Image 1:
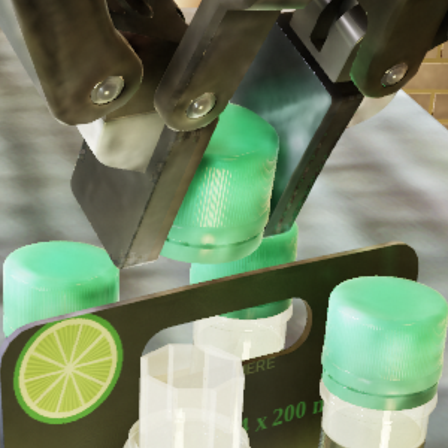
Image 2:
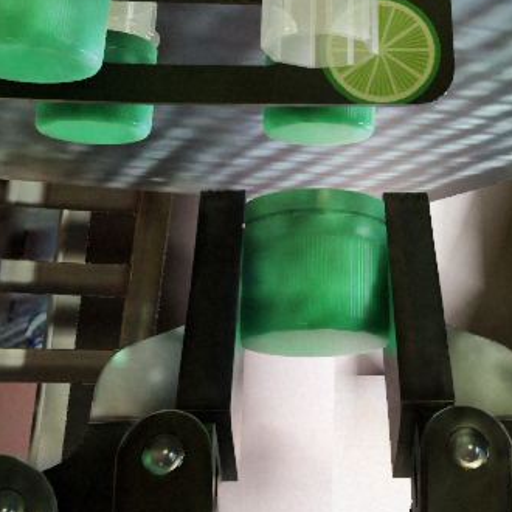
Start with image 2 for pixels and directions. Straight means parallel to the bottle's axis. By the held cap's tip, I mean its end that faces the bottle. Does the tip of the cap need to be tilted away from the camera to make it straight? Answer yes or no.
no

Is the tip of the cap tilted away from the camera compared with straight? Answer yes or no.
yes

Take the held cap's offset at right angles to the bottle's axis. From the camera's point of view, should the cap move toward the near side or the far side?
Toward the near side.

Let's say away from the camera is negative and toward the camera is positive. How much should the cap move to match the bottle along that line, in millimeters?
+2.0 mm
